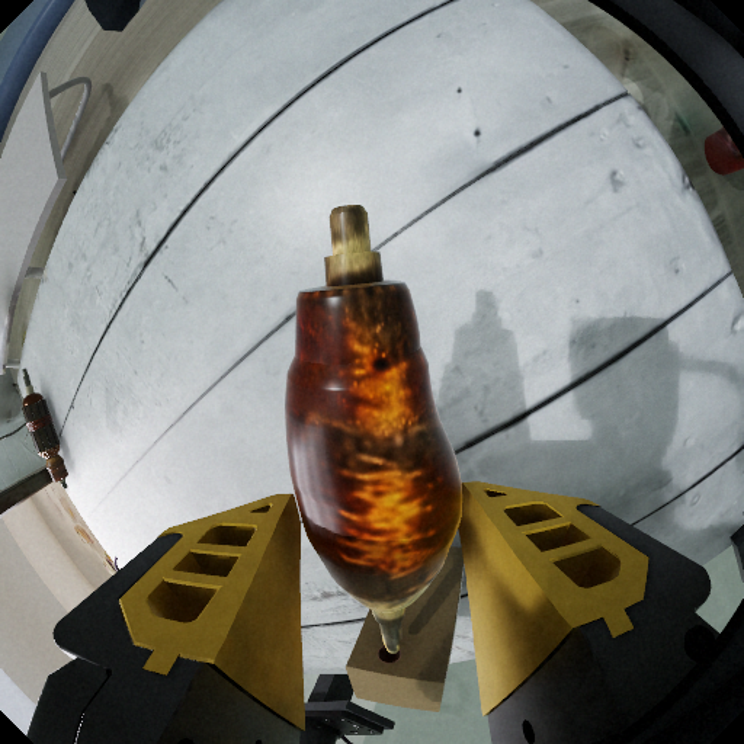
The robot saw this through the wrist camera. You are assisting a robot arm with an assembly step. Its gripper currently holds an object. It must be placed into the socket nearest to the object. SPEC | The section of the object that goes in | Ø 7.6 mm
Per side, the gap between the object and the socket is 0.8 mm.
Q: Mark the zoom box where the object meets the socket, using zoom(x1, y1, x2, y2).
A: zoom(320, 570, 470, 720)
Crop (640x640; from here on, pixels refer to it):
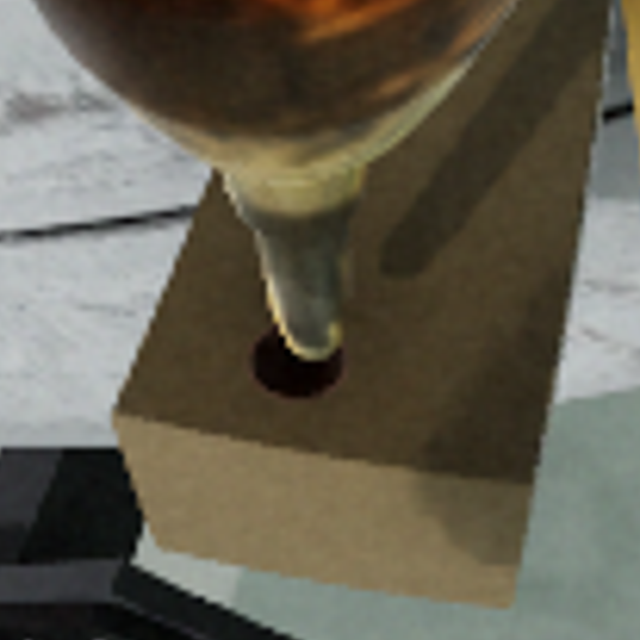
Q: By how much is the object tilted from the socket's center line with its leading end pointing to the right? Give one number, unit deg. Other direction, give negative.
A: 1
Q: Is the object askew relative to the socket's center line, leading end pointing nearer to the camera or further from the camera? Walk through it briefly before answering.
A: Leading end at [315, 337]
50 mm back along its center line: [273, 44]
If it were straight, that would be at [283, 18]
The difference has a component of 24.5 px nearer to the camera
At about 9.69 px/mm, that's 24.5 / 9.69 = 2.5 mm
Its rear end leans asin(2.5 / 50) = 3° that way, so its leading end points further from the camera
=> further
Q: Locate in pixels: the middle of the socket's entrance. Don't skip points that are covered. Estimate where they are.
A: [298, 360]
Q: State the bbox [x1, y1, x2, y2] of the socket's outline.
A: [250, 323, 345, 397]
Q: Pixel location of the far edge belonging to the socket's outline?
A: [294, 323]
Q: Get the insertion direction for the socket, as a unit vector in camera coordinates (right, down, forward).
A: [0.09, 0.96, 0.25]
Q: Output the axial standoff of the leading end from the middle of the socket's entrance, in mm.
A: 4.6
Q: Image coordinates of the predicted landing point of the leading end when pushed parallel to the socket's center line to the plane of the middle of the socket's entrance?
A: [317, 358]
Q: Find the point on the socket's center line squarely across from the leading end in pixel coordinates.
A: [295, 339]
